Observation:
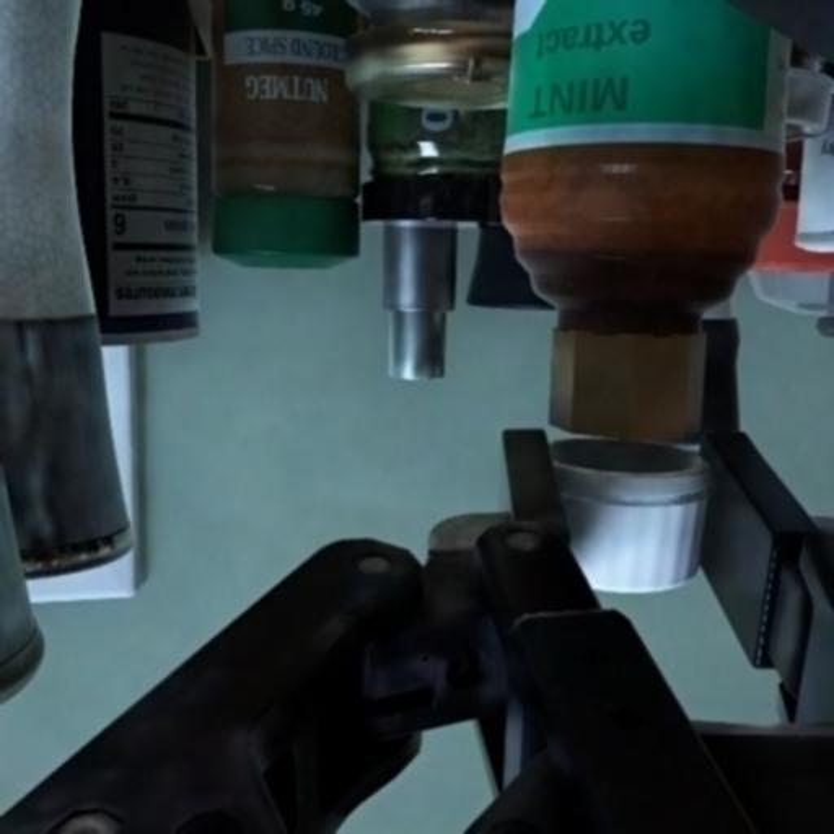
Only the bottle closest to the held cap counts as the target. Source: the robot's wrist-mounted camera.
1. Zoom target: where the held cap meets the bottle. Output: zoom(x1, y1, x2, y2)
zoom(520, 330, 790, 600)
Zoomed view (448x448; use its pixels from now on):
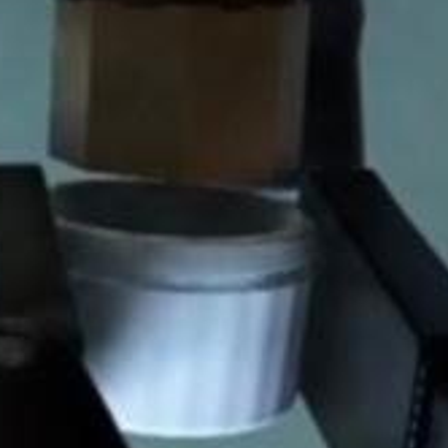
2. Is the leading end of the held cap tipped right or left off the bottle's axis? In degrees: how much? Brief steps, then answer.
Leading end at (166, 207)
10 mm back along its center line: (160, 304)
If it were straight, that would be at (161, 305)
The difference has a component of 0.3 px left
At about 10.1 px/mm, that's 0.3 / 10.1 = 0.0 mm
Its back end leans asin(0.0 / 10) = 0° that way
Answer: 0 deg
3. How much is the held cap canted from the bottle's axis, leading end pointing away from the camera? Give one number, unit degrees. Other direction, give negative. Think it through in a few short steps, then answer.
Leading end at (166, 207)
10 mm back along its center line: (160, 304)
If it were straight, that would be at (161, 305)
The difference has a component of 0.6 px away from the camera
At about 2.35 px/mm, that's 0.6 / 2.35 = 0.3 mm
Its back end leans asin(0.3 / 10) = 2° that way, so its leading end points toward the camera
Answer: -2
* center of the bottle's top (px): (172, 161)
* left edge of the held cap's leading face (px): (15, 197)
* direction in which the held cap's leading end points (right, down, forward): [0.02, -0.98, -0.18]
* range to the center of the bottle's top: 16.9 cm
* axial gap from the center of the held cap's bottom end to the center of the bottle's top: 4.4 mm
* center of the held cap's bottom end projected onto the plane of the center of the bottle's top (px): (168, 163)
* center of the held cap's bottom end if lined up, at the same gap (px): (169, 204)
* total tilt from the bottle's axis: 1 deg
